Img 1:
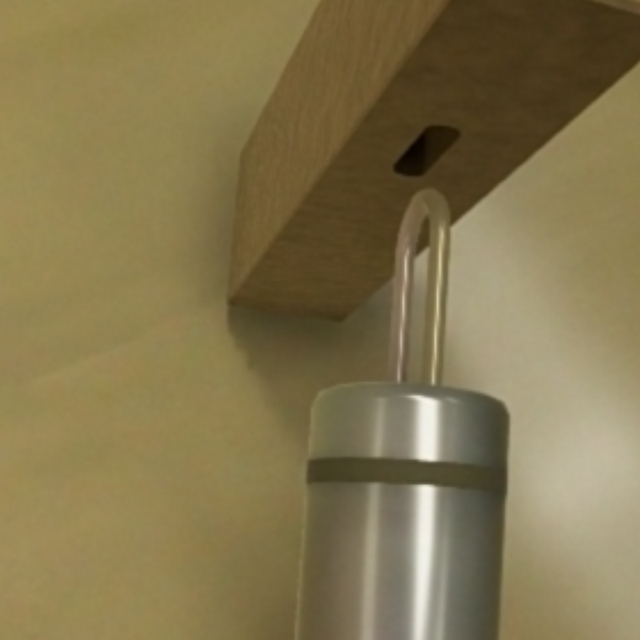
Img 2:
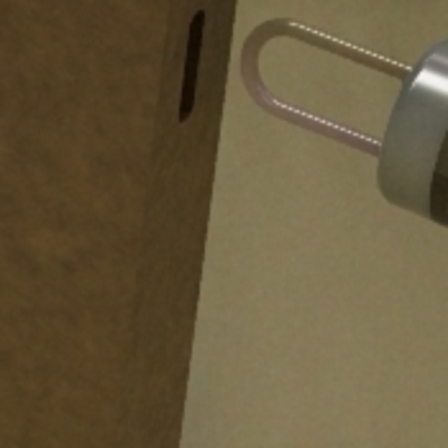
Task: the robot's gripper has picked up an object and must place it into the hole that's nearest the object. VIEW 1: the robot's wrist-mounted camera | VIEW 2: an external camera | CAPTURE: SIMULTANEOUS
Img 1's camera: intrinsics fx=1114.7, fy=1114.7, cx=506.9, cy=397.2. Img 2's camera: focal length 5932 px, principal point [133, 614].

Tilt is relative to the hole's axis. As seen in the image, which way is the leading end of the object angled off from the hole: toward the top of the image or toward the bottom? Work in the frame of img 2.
top
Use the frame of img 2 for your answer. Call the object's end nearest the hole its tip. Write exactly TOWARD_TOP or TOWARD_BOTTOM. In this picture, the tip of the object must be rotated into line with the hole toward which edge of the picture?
TOWARD_BOTTOM
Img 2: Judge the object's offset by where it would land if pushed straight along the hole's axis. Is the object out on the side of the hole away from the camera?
No
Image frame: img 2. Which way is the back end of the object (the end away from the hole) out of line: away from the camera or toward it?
Away from the camera
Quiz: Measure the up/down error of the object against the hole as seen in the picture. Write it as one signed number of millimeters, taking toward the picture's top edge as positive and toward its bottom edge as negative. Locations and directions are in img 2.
+3.2 mm
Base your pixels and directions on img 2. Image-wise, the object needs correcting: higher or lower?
Lower
